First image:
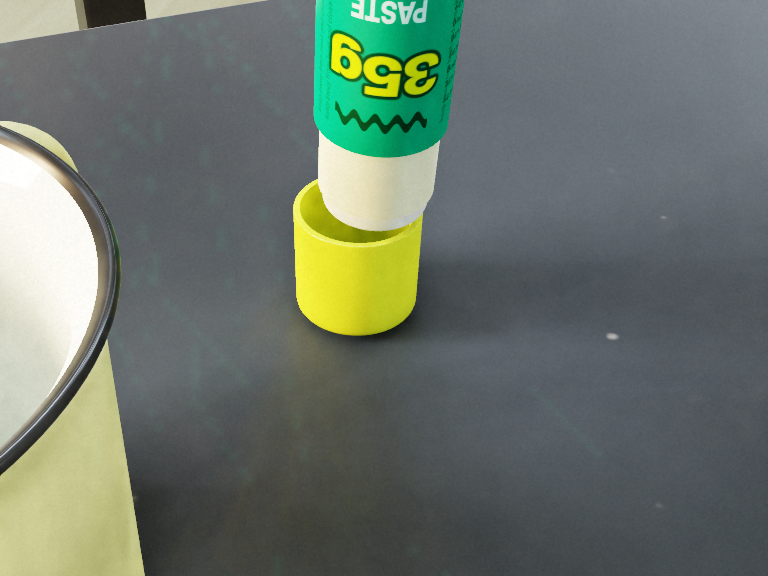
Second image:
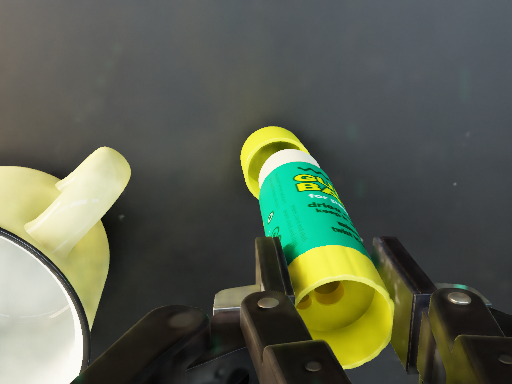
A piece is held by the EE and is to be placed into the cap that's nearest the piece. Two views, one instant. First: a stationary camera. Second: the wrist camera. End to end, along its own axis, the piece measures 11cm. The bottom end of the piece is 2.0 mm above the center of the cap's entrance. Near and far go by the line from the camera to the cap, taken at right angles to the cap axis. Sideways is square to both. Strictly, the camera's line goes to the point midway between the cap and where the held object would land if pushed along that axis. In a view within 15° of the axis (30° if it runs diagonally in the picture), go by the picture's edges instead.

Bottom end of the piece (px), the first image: (374, 197)
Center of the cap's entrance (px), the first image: (358, 207)
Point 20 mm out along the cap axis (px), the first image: (359, 134)
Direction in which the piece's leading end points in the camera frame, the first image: [-0.06, 0.70, 0.71]
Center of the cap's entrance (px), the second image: (279, 172)
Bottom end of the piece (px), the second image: (288, 175)
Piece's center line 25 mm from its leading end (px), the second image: (296, 197)
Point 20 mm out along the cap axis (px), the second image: (285, 185)
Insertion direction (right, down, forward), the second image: [-0.09, -0.29, 0.95]
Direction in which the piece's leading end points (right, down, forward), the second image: [-0.07, -0.38, 0.92]
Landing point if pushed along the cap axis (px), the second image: (288, 174)
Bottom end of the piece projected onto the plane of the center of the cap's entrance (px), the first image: (374, 204)
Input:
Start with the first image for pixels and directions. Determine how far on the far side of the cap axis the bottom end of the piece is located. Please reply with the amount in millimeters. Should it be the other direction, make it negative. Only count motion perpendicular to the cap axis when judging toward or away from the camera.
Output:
1
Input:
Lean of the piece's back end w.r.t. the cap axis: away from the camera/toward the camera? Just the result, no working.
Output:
Toward
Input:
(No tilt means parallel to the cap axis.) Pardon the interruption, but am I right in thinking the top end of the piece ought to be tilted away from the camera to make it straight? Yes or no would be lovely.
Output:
Yes
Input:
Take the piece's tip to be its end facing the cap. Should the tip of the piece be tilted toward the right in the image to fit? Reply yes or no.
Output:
yes
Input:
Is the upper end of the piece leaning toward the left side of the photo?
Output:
No
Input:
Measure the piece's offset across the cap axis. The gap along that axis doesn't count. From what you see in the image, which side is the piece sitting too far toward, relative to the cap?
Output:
The right
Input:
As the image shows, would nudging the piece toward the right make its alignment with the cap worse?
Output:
Yes
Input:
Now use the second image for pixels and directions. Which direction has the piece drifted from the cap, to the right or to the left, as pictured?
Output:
It has drifted to the right.
